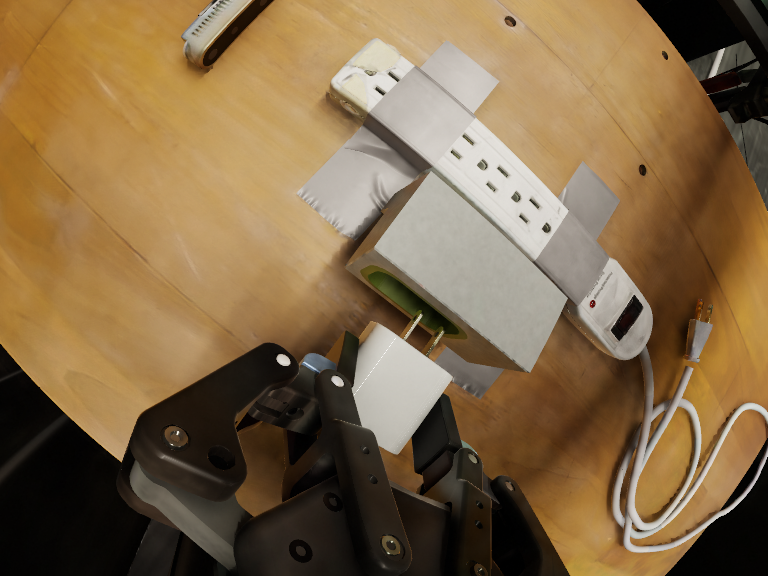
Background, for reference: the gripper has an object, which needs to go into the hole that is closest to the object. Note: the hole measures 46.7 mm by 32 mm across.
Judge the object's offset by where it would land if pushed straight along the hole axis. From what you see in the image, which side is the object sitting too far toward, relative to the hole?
The right

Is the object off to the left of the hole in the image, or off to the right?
It's off to the right.

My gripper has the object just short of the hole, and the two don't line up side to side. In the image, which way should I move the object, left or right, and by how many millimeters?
Left, 11.0 mm

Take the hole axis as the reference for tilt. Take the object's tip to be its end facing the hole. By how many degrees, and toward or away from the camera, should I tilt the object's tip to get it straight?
5 degrees, away from the camera.

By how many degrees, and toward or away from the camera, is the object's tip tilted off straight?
5 degrees, toward the camera.

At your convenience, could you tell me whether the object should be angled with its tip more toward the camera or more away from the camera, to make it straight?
Away
